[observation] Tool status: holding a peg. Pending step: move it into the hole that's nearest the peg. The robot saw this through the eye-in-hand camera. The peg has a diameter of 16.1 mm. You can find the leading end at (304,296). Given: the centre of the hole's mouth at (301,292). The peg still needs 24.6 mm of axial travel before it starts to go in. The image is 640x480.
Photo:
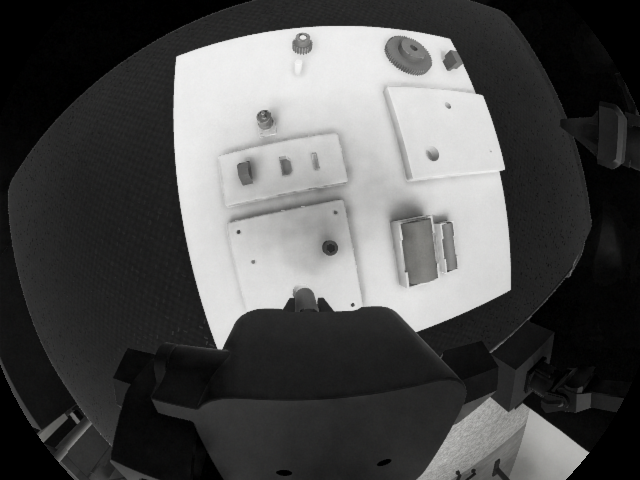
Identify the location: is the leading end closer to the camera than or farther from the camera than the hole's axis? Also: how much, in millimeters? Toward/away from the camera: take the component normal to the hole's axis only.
3 mm closer
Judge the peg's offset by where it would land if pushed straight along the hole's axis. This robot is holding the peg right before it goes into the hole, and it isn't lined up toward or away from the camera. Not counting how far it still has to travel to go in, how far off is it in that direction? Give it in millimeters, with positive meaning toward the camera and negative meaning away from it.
+3 mm
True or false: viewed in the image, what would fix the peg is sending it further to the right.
False
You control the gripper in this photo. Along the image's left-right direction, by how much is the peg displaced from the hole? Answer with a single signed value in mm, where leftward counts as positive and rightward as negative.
-2 mm
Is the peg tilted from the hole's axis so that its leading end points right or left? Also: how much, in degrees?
0.0°
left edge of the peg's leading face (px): (295,298)
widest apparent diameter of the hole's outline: 19 px
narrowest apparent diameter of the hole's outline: 18 px
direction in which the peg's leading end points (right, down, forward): [-0.10, -0.06, 0.99]
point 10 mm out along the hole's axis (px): (302,295)
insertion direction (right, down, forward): [-0.10, -0.06, 0.99]
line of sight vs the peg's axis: 17.4°
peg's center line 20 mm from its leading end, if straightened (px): (305,304)
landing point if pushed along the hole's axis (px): (303,289)
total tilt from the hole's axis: 0.3°
